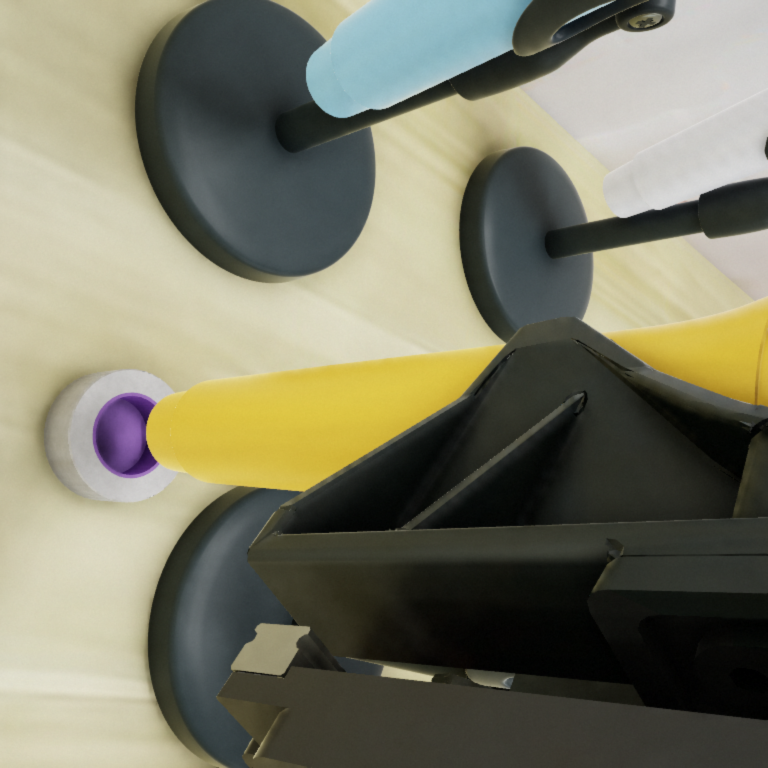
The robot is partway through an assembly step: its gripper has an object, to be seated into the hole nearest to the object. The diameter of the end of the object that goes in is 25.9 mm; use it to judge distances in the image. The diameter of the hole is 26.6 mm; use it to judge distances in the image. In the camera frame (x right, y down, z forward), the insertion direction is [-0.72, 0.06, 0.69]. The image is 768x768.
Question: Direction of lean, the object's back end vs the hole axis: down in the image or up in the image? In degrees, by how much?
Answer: Down, 0.4°

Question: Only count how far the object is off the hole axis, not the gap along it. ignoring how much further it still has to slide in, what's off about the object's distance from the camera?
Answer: it's too close

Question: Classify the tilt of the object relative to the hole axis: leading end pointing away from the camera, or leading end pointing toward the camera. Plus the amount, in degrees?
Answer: Away, 1.0°
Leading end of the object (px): (180, 431)
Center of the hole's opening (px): (132, 435)
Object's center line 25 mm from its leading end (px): (227, 431)
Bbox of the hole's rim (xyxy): [95, 396, 166, 474]
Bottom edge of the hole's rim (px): (133, 474)
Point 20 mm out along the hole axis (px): (165, 434)
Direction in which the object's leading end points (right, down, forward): [-0.71, 0.05, 0.70]
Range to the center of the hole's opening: 30.4 cm
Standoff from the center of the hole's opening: 32.9 mm
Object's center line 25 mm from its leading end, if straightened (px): (228, 430)
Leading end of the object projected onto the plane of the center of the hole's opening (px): (125, 433)
